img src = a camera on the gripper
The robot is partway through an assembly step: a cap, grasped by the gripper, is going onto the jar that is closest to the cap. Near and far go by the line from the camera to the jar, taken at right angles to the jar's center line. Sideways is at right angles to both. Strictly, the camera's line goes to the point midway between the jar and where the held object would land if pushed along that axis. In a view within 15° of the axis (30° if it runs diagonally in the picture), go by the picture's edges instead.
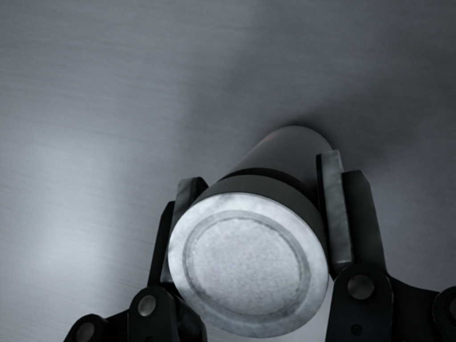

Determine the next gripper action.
Tilt the cap's back end 4 deg nearer to the camera, pivoting on its leading end. Then slide it straight on.
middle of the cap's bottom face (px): (254, 244)
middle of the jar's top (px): (261, 234)
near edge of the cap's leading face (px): (284, 182)
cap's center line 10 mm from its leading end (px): (246, 264)
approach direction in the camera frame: [0.27, -0.24, 0.93]
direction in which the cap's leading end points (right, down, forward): [0.27, -0.32, 0.91]
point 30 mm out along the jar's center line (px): (236, 286)
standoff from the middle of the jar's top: 8.2 mm
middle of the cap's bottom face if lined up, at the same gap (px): (255, 246)
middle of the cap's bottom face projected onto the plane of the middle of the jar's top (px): (260, 233)
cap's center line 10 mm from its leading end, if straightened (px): (246, 261)
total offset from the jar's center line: 0.5 mm
